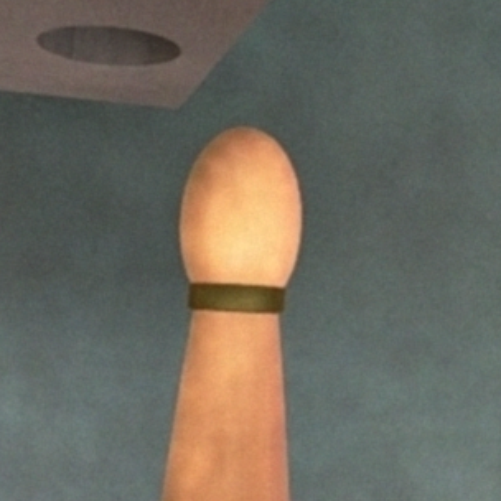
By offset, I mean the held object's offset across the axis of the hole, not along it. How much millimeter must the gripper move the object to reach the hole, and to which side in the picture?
16.2 mm to the left
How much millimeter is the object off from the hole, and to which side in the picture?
16.2 mm to the right
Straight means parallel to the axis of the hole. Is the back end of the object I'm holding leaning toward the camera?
No.
